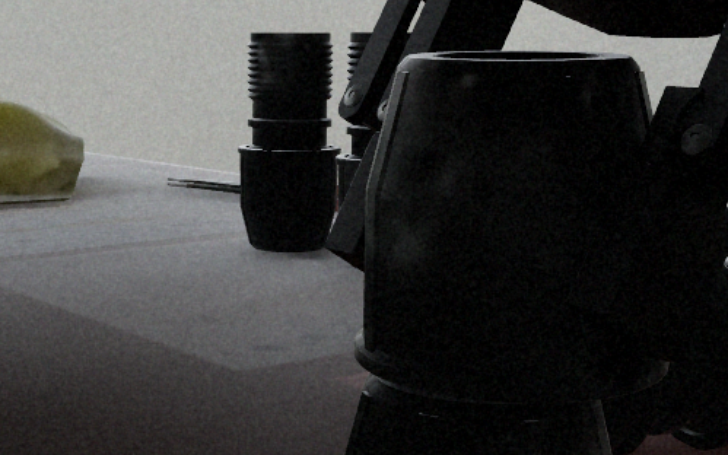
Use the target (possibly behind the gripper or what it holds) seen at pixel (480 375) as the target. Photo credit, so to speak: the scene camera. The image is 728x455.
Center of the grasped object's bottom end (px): (507, 358)
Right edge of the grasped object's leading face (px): (667, 365)
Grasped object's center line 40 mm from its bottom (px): (515, 96)
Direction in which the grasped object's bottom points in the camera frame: [0.01, 0.98, 0.18]
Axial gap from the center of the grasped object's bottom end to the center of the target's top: 1.9 mm
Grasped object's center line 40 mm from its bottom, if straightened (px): (516, 95)
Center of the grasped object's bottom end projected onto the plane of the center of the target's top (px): (506, 370)

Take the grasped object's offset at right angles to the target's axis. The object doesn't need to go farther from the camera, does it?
No, it doesn't.

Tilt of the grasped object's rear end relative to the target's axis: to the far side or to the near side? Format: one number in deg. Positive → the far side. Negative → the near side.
-2

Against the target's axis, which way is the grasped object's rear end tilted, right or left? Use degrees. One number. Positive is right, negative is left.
0
